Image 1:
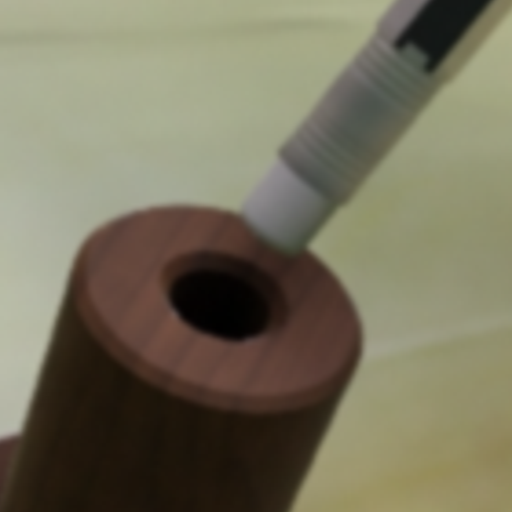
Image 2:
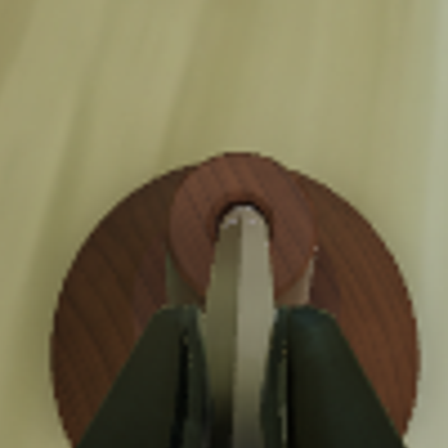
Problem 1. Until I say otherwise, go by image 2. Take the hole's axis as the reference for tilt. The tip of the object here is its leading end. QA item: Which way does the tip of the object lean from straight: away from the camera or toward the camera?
The tip leans 28° away from the camera.
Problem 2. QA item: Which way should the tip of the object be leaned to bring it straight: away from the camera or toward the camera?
The tip should be leaned 28° toward the camera.
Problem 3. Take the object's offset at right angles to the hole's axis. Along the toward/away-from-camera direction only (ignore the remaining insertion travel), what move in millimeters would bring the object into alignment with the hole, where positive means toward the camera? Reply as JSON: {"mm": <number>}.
{"mm": -2.9}
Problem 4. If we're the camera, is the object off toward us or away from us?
toward us
